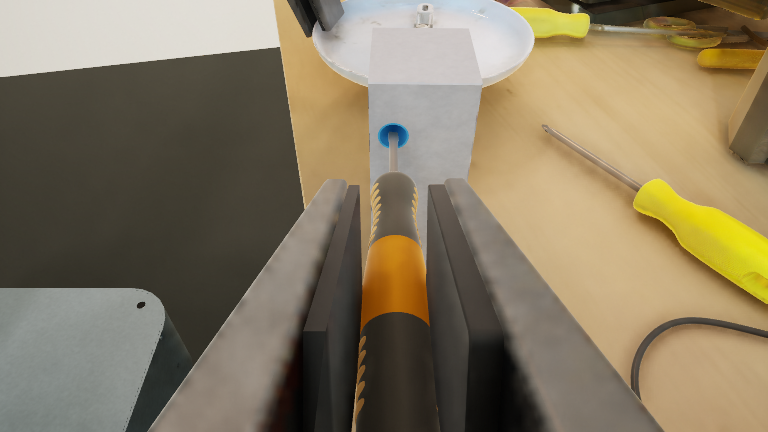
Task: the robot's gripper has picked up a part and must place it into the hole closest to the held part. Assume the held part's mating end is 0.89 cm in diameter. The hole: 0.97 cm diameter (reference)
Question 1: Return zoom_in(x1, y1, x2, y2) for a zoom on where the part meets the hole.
zoom_in(340, 90, 440, 190)
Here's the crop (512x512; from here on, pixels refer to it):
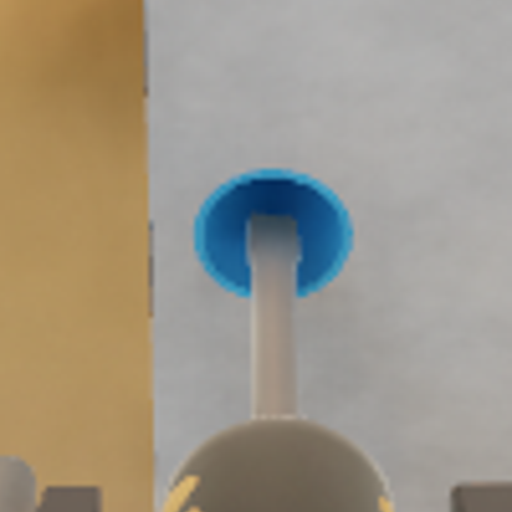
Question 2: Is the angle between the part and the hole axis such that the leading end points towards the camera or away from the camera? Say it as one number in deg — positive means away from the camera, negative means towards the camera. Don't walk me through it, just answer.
11
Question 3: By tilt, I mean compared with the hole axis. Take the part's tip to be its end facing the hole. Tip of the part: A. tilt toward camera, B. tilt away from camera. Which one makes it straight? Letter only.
A
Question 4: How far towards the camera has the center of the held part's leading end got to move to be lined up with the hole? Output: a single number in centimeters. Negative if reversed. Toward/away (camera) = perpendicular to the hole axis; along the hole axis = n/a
-0.20
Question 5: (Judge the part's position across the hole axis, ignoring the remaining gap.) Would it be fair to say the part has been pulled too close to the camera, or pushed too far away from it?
pulled
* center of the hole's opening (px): (272, 236)
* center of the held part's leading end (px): (273, 219)
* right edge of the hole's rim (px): (343, 237)
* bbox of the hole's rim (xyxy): [202, 177, 343, 294]
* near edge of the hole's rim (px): (273, 177)
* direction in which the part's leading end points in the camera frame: [0.01, -0.53, 0.85]
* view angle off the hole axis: 35°
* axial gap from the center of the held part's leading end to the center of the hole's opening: 0.08 cm
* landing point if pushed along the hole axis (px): (273, 213)
